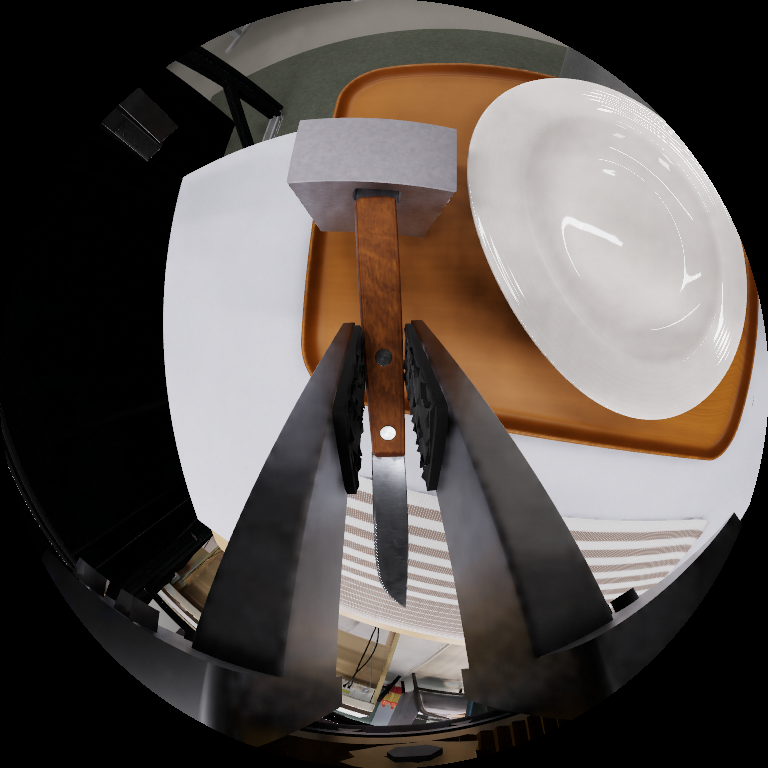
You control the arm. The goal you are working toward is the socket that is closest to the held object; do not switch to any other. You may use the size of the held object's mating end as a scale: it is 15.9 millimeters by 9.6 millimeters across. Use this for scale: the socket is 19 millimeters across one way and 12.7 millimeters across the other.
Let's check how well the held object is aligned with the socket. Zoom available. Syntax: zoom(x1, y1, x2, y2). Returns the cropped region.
zoom(260, 150, 430, 320)
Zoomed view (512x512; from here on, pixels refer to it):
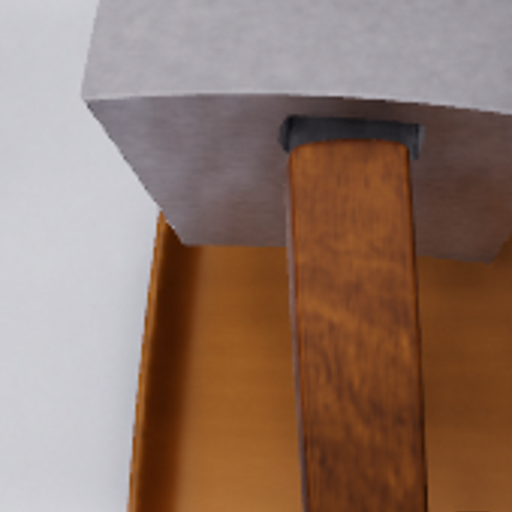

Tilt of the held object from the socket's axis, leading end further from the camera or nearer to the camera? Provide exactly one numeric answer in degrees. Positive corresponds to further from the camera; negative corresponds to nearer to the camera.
7

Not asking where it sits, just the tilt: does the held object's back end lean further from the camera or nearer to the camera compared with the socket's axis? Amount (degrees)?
Nearer, 7°

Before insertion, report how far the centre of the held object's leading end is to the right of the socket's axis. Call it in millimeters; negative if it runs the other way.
-0.4

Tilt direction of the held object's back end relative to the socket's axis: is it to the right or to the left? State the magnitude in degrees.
Right, 7°

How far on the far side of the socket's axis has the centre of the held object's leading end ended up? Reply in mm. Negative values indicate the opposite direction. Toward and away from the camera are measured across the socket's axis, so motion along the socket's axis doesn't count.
-1.8

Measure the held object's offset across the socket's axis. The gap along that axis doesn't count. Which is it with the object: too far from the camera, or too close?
Too close to the camera, 1.8 mm.

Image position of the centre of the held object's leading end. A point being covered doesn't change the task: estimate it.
(344, 153)

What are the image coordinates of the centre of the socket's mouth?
(349, 137)

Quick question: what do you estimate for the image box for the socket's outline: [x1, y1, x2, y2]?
[278, 115, 424, 159]

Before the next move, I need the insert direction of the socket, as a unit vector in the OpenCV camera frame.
[0.07, -0.96, -0.27]

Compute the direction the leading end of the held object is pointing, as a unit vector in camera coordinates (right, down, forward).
[-0.05, -0.98, -0.17]

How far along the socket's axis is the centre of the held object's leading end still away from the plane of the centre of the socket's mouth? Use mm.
3.3 mm

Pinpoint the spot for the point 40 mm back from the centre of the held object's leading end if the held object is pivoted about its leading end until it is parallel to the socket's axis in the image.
(320, 451)

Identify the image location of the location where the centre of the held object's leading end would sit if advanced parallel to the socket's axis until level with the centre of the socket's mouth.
(346, 132)
